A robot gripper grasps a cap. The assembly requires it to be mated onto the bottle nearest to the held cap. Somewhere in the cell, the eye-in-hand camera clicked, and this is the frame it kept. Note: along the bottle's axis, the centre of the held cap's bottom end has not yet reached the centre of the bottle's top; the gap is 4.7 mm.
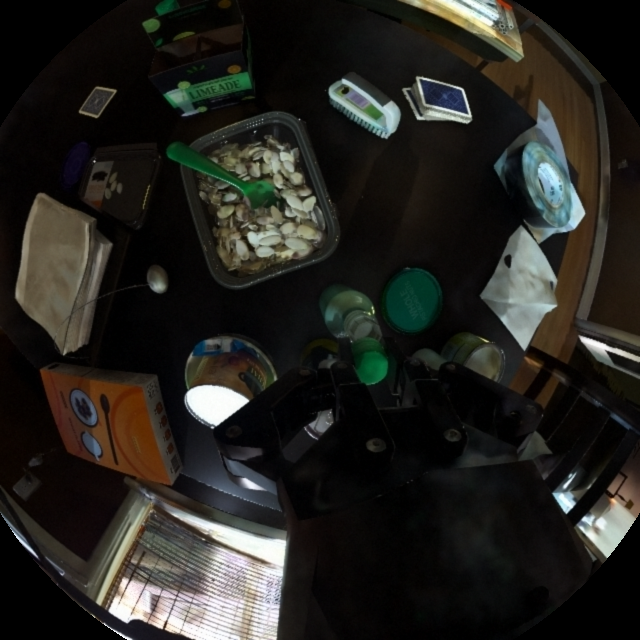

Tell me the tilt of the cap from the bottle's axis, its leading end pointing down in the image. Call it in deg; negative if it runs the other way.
-7

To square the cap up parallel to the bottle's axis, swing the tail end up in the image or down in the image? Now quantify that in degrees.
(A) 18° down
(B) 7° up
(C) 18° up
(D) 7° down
B

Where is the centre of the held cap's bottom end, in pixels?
(365, 354)

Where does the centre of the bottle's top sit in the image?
(368, 335)

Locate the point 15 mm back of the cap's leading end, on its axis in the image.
(368, 364)

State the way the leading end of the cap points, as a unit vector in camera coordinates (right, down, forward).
[0.02, -0.32, 0.95]

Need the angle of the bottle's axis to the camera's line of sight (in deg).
21°

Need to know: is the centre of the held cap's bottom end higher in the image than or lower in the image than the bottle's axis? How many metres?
Lower, 0.0116 m

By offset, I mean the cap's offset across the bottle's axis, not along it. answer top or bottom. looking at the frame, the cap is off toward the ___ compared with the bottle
bottom

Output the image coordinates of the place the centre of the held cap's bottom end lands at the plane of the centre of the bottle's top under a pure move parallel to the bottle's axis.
(364, 351)

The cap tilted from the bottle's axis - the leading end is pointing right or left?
Right

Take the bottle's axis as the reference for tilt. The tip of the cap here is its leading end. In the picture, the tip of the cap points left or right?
right

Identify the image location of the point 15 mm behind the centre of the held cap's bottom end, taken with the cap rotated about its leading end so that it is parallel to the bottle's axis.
(371, 362)

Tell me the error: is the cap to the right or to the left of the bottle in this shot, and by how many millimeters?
To the left, 2.3 millimeters

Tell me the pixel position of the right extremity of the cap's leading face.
(383, 353)
